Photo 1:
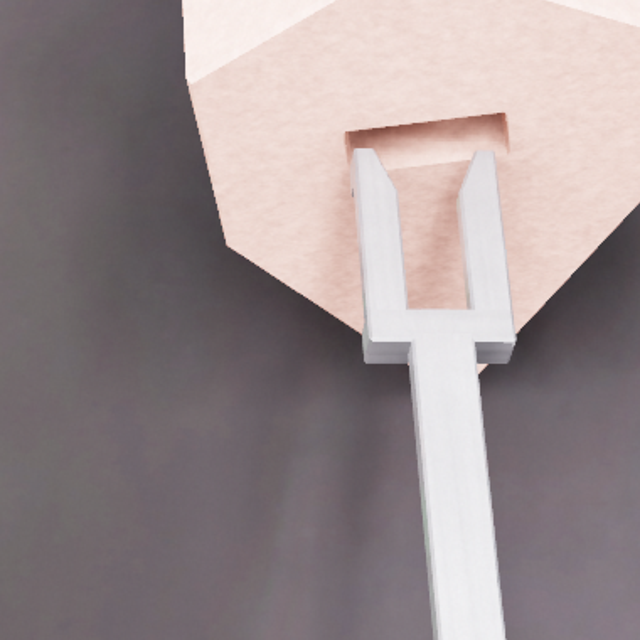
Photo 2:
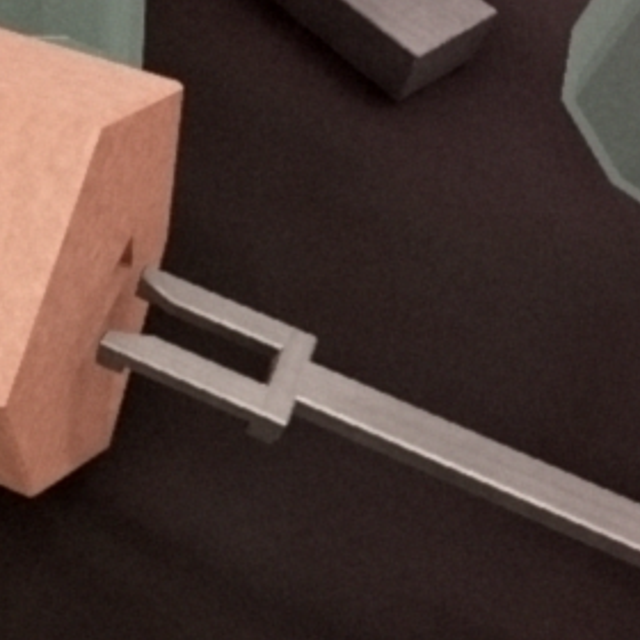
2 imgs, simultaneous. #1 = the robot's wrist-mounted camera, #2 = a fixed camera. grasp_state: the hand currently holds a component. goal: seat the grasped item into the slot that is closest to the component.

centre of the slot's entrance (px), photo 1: [427, 143]
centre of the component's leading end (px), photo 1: [421, 160]
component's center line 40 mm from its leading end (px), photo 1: [456, 520]
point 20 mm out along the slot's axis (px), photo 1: [445, 304]
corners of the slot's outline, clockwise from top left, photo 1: [341, 131], [507, 111], [510, 154], [348, 174]
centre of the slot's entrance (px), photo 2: [105, 302]
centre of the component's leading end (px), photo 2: [120, 312]
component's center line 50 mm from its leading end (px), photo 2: [536, 494]
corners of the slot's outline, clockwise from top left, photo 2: [133, 233], [131, 267], [77, 371], [74, 342]
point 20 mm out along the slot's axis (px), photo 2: [267, 362]
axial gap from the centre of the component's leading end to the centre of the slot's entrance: 2.3 mm
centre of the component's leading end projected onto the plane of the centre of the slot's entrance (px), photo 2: [102, 305]
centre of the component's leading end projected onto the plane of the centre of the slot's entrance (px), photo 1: [420, 142]
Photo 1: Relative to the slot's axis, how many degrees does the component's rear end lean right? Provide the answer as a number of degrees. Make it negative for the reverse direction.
-1
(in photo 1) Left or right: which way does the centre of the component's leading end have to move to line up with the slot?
right
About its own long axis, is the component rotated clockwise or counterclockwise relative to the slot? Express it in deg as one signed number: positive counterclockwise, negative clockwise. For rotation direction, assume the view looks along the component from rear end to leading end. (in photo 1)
-12
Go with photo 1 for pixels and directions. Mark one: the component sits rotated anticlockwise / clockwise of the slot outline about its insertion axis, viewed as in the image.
clockwise
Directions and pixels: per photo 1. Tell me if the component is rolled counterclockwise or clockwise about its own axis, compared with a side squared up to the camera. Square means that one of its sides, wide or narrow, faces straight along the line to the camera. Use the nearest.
clockwise
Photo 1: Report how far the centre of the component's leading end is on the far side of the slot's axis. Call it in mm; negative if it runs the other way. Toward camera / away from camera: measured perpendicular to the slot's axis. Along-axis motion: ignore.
-0.3
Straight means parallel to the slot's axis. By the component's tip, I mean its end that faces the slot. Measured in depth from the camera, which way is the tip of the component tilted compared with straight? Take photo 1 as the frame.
Toward the camera
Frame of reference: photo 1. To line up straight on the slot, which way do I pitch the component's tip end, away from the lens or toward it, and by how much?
Away from the lens, 5°
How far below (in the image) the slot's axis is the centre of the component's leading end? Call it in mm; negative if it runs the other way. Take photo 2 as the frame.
+0.4
